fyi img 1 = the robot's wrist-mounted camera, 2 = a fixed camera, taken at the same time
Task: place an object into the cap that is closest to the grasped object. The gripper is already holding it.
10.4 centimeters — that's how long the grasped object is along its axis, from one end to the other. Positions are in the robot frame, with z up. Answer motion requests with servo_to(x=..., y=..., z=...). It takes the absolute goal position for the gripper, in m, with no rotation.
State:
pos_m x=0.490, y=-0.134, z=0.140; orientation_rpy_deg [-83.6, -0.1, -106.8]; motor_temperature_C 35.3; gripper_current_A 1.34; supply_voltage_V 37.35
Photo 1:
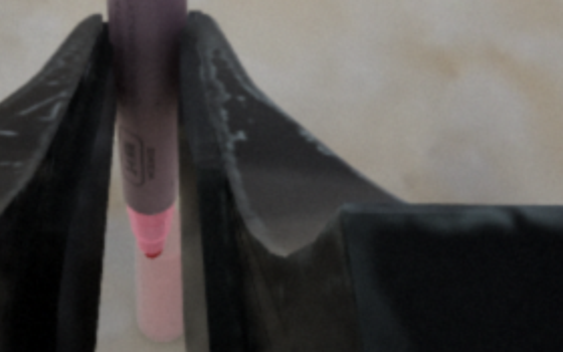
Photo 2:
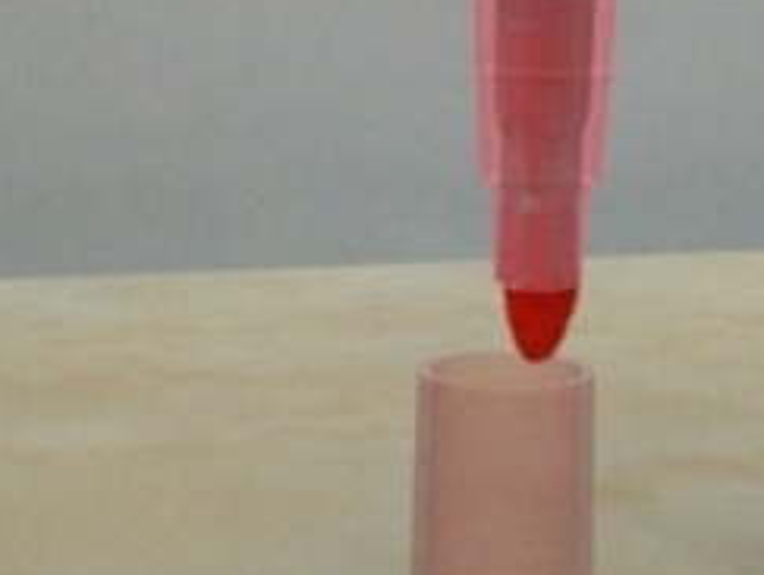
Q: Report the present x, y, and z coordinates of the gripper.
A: x=0.490, y=-0.134, z=0.140
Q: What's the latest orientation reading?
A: [-83.6, -0.1, -106.8]
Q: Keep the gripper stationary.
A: servo_to(x=0.490, y=-0.134, z=0.140)
